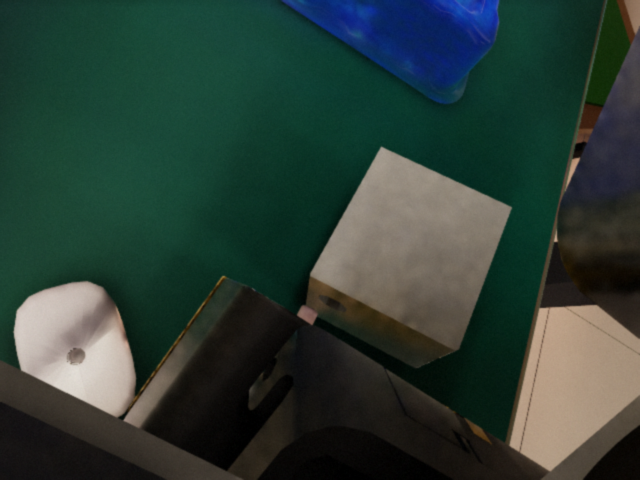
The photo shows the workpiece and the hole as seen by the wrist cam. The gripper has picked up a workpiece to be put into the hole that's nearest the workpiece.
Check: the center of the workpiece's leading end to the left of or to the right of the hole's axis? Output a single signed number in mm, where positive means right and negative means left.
-4.7
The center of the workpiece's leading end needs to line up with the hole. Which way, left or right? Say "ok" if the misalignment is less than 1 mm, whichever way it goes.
Right
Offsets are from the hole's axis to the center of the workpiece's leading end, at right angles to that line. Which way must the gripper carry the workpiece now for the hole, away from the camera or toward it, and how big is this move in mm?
Toward the camera, 10.9 mm.
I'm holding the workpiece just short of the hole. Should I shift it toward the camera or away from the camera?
I should shift it toward the camera.
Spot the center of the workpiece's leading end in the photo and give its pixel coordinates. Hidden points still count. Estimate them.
(310,309)
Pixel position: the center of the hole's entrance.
(332,303)
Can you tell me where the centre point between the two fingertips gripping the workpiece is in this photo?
(293,342)
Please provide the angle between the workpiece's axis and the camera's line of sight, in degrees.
74
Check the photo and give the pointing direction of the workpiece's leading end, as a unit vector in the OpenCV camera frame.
[0.43, -0.80, 0.42]
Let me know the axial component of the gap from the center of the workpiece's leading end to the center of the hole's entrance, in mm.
1.6
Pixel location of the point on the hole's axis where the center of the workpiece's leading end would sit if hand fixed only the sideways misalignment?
(329,308)
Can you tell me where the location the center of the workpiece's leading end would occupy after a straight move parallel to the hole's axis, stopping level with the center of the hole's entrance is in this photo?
(312,304)
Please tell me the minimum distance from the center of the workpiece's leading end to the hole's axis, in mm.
11.9
